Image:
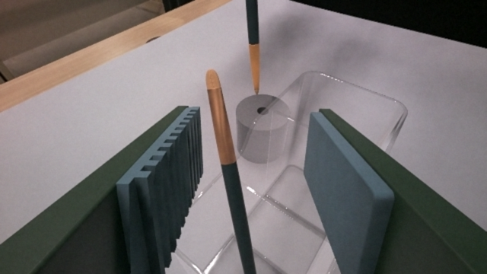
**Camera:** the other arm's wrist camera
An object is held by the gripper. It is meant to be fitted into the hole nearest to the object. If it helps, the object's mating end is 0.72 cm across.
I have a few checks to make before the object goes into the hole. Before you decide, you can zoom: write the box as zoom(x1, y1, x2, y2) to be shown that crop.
zoom(210, 50, 310, 150)
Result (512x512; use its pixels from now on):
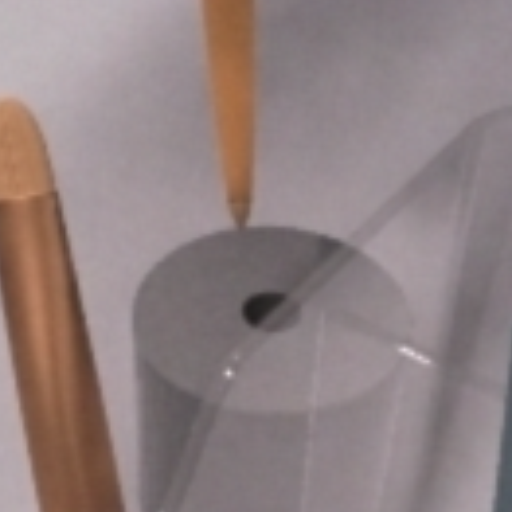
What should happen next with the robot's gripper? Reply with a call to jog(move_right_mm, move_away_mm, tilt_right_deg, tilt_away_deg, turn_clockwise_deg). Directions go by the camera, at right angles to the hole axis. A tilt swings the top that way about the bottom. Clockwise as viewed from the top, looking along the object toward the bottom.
jog(5.7, 1.7, 6, -6, 0)
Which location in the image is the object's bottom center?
(241, 232)
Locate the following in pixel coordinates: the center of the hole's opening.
(271, 311)
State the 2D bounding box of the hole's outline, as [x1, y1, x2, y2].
[241, 292, 301, 332]
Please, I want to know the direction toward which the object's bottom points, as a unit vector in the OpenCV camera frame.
[0.09, 0.75, 0.65]
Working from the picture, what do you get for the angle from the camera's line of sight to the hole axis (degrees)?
48.4°
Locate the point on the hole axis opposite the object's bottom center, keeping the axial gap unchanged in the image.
(278, 227)
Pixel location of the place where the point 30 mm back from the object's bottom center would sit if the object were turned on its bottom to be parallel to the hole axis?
(250, 60)
